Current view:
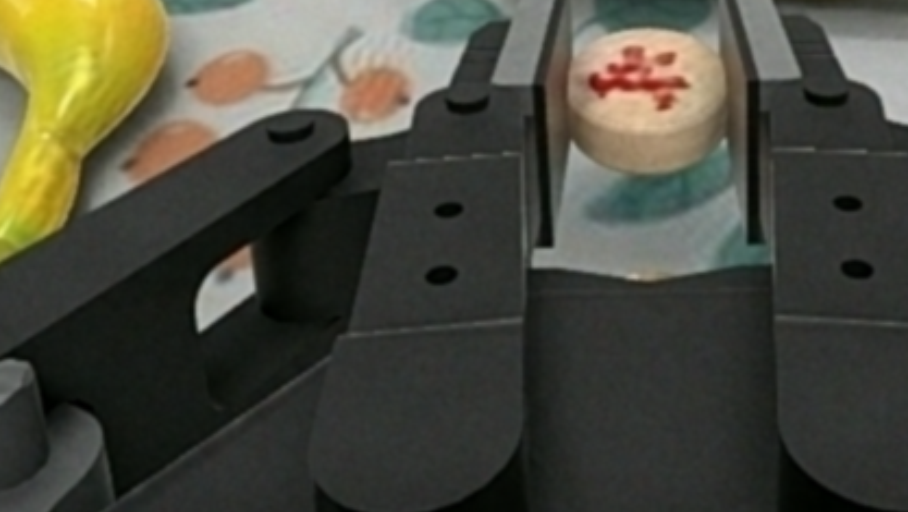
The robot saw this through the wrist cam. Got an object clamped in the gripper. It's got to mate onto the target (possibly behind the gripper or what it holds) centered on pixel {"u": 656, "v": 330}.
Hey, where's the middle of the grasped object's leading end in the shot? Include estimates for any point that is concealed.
[647, 123]

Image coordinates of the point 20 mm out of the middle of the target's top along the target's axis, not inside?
[655, 234]

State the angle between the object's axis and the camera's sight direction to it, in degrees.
51

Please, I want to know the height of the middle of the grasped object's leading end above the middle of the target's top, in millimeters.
28.0

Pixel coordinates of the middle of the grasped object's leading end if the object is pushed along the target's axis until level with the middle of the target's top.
[650, 256]

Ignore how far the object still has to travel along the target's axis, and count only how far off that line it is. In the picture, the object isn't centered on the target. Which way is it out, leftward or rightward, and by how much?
Leftward, 0.8 mm

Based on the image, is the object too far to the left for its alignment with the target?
Yes

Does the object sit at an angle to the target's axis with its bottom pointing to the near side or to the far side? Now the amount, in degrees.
1 deg to the near side

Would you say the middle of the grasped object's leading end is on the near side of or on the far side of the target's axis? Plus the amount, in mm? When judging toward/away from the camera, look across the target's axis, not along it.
14.6 mm to the far side
